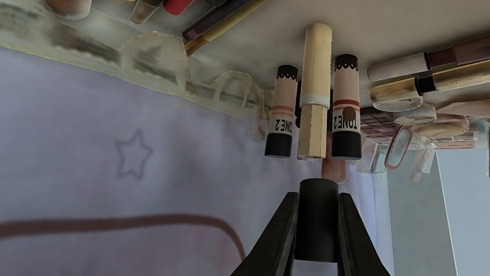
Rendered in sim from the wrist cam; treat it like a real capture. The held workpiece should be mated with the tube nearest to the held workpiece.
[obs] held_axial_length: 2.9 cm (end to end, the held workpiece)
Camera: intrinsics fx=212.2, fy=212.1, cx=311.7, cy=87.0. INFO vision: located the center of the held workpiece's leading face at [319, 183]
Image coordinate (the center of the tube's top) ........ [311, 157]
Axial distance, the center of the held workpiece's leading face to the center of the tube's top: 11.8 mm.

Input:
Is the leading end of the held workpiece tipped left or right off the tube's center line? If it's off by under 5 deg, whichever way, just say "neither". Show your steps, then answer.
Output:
Leading end at [319, 183]
20 mm back along its center line: [317, 233]
If it were straight, that would be at [316, 232]
The difference has a component of 0.0 px right
At about 2.31 px/mm, that's 0.0 / 2.31 = 0.0 mm
Its tail end leans asin(0.0 / 20) = 0° that way
Answer: neither

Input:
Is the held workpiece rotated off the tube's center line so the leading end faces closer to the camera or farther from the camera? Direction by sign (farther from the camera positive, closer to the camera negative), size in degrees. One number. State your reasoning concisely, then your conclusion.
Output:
If it were straight, the held workpiece would be seen about 90° from end-on
It's seen about 76° from end-on
Its tail end leans 90 - 76 = 14° closer to the camera, so its leading end points farther from the camera
Answer: +14

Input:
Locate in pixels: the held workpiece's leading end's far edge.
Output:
[318, 188]

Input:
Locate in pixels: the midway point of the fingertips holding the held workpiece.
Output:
[318, 201]

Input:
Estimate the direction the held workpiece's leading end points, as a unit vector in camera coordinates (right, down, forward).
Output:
[0.06, -0.78, 0.62]

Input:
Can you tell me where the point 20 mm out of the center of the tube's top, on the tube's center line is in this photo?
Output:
[308, 201]

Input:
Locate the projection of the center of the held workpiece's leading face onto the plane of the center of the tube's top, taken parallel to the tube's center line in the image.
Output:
[320, 157]
